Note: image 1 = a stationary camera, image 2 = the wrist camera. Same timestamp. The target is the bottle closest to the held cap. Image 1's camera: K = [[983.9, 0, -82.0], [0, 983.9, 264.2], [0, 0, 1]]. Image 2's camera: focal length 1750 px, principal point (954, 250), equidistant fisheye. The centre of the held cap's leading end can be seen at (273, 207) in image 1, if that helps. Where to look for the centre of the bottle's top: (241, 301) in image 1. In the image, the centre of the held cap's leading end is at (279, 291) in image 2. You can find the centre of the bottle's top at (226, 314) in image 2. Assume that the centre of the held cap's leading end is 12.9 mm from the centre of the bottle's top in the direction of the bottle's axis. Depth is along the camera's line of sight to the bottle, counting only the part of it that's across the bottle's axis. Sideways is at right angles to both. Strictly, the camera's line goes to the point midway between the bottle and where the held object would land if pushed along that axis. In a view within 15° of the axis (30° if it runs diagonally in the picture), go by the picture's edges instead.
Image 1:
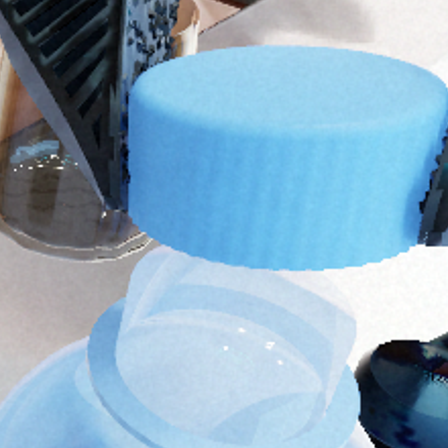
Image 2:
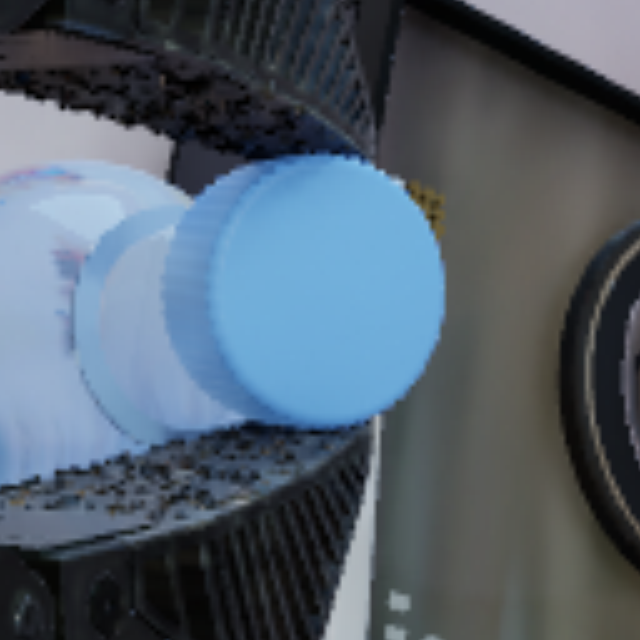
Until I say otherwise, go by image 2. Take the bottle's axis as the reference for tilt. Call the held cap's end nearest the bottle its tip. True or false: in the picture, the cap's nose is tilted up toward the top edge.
True
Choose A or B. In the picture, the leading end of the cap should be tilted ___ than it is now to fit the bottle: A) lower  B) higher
A
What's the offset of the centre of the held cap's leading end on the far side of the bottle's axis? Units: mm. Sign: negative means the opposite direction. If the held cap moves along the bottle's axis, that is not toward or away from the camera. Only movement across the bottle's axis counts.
-0.3
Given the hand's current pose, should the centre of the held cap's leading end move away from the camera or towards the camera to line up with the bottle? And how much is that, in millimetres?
Away, 0.3 mm
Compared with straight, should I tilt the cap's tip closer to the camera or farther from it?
Closer to the camera.
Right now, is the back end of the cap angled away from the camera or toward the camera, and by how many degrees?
Toward the camera, 11 degrees
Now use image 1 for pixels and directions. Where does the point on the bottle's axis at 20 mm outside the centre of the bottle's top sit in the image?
(288, 151)
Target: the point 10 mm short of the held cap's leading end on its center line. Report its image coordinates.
(281, 117)
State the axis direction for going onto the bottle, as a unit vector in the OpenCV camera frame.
[-0.04, 0.79, 0.62]
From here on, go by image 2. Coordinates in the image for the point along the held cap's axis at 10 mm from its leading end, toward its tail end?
(317, 291)
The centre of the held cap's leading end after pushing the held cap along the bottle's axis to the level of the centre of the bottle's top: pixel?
(223, 312)
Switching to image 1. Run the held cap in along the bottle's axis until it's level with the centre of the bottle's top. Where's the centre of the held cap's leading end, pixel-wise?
(244, 300)
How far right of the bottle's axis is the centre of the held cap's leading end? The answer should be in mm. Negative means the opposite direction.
0.3
